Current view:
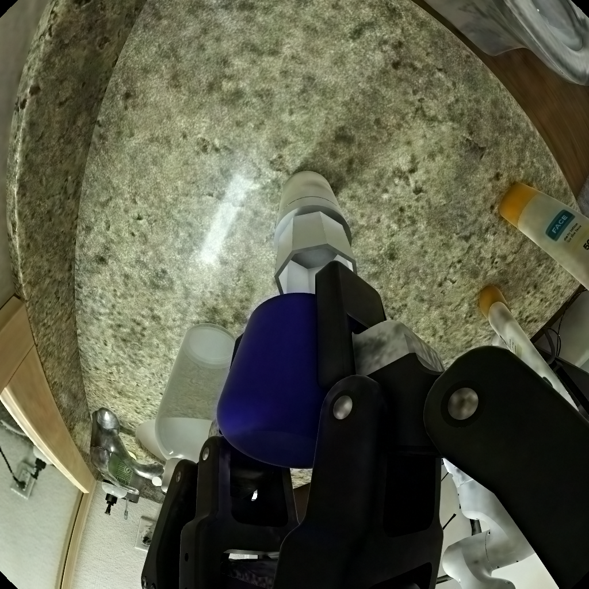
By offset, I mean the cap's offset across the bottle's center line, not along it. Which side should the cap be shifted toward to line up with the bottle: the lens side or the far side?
the lens side
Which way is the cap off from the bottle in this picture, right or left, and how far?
Left, 6 mm
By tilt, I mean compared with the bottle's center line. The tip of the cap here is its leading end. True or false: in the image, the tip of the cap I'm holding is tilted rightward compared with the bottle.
True
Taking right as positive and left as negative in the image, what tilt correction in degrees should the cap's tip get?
-8°
